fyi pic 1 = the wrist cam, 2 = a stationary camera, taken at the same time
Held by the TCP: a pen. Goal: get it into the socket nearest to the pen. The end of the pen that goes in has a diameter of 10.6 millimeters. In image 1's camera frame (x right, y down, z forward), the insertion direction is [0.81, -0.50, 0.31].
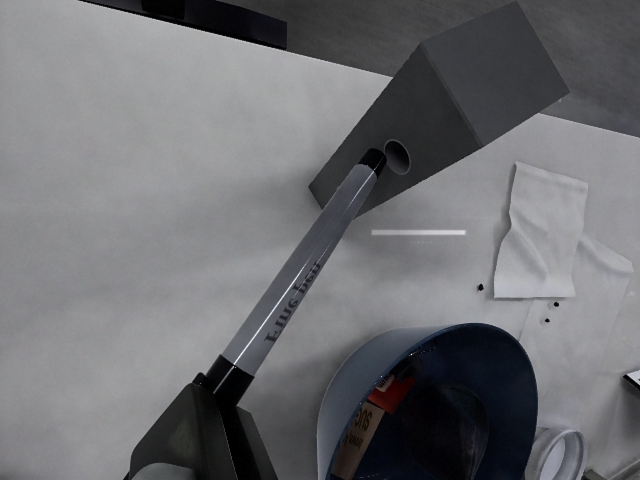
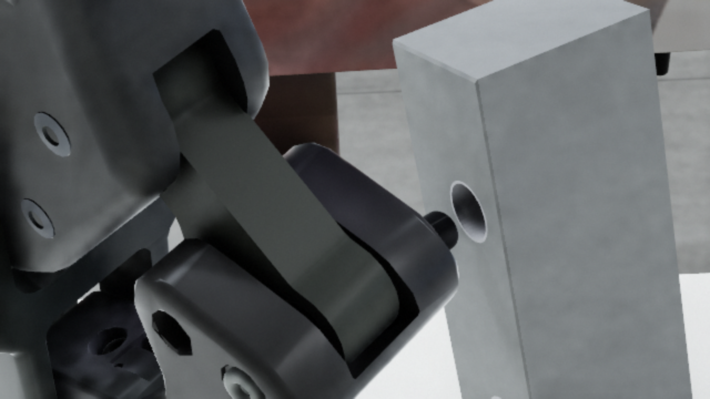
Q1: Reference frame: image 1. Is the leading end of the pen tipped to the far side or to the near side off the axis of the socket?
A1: Far side
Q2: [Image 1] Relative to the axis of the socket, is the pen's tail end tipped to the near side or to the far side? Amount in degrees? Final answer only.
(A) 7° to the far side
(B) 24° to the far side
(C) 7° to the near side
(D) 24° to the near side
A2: C
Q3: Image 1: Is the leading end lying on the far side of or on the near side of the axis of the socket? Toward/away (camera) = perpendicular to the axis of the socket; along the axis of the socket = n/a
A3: Far side
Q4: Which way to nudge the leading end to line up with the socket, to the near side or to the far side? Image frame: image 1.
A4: Near side
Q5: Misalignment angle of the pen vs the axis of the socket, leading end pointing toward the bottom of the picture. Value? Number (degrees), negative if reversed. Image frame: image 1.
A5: -22
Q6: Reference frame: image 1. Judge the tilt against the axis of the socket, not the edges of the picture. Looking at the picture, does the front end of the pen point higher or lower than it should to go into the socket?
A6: higher
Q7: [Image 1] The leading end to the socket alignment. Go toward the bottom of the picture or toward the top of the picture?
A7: Down
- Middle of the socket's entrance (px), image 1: [396, 157]
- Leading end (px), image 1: [376, 156]
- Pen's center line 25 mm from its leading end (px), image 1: [344, 205]
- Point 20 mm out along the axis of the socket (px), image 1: [354, 181]
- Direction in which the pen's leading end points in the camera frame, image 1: [0.52, -0.78, 0.35]
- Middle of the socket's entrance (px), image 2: [468, 211]
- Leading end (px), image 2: [442, 228]
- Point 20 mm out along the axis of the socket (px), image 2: [386, 248]
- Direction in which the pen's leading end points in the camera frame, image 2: [0.62, -0.40, 0.67]
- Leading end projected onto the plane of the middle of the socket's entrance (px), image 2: [460, 221]
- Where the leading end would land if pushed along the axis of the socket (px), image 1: [385, 151]
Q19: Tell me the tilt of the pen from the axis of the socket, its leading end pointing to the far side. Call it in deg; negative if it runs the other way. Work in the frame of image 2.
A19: 22
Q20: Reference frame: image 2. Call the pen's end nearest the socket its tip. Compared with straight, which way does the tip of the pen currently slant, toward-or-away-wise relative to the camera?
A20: Away from the camera
